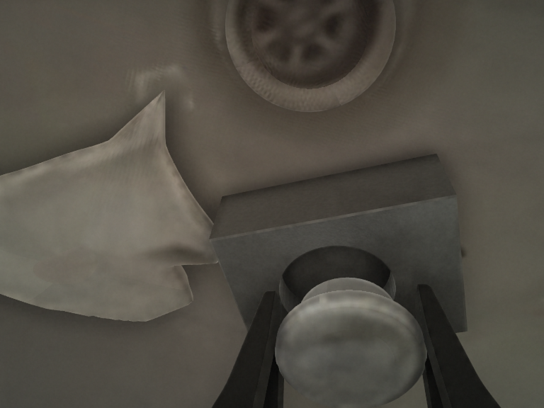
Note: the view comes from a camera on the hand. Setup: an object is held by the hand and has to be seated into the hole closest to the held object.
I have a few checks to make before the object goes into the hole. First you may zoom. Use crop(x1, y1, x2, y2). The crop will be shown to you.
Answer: crop(230, 188, 450, 408)
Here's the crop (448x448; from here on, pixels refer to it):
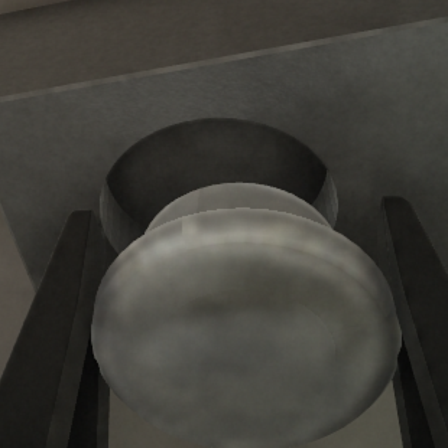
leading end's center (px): [238, 262]
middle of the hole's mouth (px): [217, 211]
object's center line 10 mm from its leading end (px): [241, 310]
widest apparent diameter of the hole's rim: 238 px
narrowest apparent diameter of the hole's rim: 175 px
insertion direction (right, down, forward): [0.07, -0.54, 0.84]
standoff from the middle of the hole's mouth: 9.7 mm
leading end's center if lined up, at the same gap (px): [219, 255]
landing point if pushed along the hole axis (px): [235, 218]
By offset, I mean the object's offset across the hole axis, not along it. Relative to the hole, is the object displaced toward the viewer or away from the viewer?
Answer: Away from the viewer
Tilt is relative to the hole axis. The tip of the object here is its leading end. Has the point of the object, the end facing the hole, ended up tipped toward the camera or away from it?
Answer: Away from it
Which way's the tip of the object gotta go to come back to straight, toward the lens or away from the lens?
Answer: Toward
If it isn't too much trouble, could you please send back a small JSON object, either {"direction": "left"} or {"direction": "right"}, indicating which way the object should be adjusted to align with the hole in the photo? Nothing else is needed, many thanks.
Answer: {"direction": "left"}
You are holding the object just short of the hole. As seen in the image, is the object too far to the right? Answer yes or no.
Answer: Yes
